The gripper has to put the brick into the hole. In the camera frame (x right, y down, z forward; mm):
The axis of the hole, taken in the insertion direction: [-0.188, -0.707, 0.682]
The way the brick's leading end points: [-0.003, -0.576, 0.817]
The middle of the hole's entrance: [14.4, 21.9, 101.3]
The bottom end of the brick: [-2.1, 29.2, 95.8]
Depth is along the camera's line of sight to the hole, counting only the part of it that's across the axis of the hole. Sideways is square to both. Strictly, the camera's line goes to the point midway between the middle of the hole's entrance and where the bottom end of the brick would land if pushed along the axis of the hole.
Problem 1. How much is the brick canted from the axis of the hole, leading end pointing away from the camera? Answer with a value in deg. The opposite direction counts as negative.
+12.7

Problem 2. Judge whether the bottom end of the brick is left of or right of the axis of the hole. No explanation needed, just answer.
Left

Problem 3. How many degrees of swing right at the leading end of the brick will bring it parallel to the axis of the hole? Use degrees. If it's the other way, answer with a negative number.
-8.5
